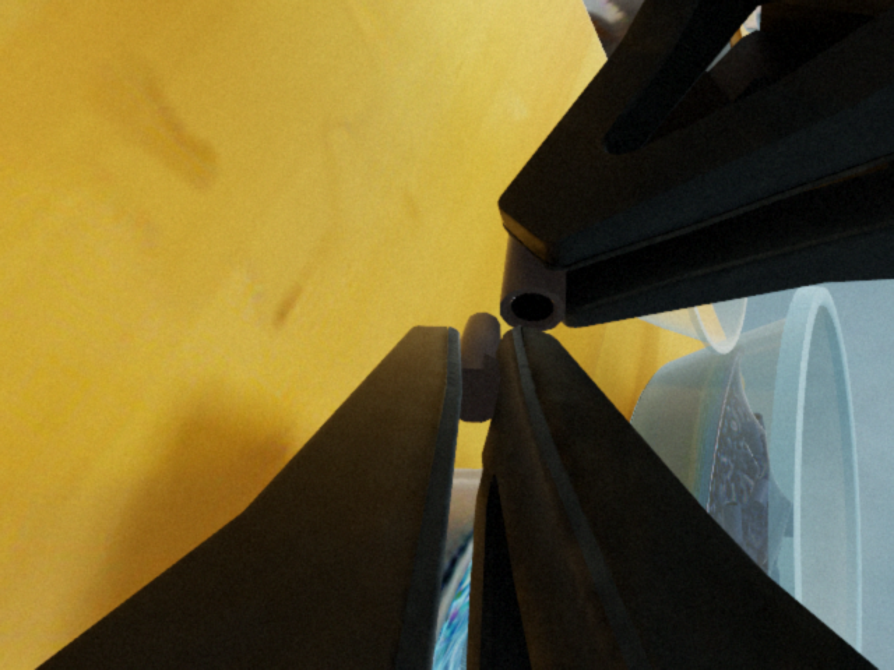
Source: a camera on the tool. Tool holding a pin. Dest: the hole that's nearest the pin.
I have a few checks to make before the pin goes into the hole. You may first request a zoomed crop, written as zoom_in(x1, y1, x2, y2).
zoom_in(360, 260, 660, 560)
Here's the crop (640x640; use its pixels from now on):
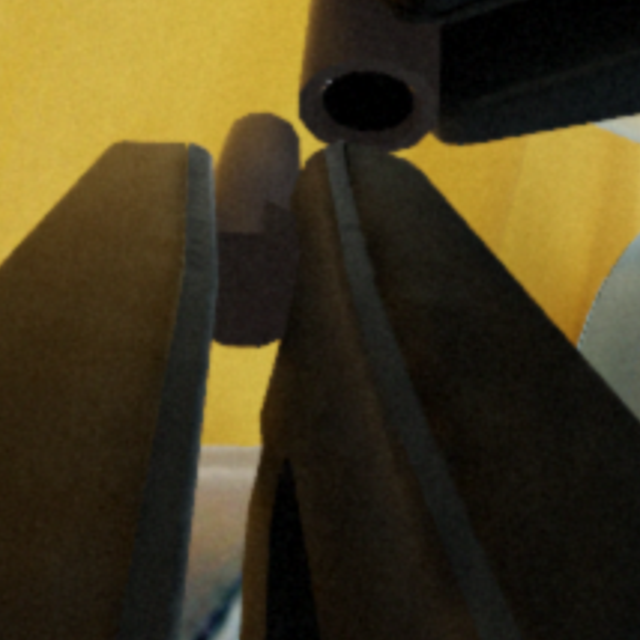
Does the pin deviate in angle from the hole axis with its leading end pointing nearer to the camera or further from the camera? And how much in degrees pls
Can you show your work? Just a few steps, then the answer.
If it were straight, the pin would be seen about 49° from end-on
It's seen about 26° from end-on
Its rear end leans 49 - 26 = 23° nearer to the camera, so its leading end points further from the camera
Answer: Further, 23 degrees
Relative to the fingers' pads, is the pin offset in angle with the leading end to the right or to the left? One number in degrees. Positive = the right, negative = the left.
4
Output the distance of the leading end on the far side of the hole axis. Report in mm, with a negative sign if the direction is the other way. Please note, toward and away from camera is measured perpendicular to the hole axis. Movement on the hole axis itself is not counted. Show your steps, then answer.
Leading end at [262, 146], hole at [367, 109]
Gap along the axis ≈ 3.5 mm
Pushed straight in, it lands at [268, 104]
Its miss has a component of 5.2 px further from the camera
Scale that way ≈ 11.32 px/mm
Offset = 5.2 / 11.32 = 0.5 mm
Answer: 0.5
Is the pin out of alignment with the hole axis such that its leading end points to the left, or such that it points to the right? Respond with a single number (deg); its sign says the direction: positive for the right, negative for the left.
-1
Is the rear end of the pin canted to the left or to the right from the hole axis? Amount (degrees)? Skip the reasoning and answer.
Right, 1 degree
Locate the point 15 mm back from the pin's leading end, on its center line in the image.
[243, 280]
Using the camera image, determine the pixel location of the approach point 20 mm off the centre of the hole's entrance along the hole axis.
[344, 402]
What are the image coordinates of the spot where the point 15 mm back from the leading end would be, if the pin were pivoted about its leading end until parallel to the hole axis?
[229, 365]
